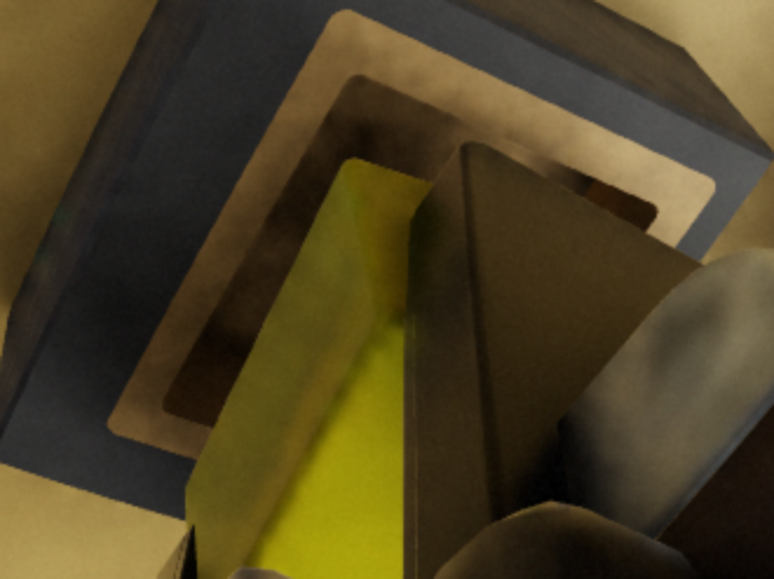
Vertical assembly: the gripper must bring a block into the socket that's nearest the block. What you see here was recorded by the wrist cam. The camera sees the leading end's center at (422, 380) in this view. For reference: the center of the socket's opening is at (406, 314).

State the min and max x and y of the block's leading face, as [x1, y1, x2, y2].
[181, 149, 677, 549]
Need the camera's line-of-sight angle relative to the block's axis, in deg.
42°
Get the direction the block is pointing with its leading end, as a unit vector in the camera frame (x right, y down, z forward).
[-0.20, -0.43, 0.88]
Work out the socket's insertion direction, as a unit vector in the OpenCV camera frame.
[-0.21, -0.43, 0.88]
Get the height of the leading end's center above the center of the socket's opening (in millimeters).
5 mm
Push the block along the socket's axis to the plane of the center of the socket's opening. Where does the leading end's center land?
(409, 334)
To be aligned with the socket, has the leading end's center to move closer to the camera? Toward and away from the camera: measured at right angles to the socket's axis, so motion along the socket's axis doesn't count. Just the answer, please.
yes
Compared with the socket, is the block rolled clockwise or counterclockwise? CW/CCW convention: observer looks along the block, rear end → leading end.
counterclockwise
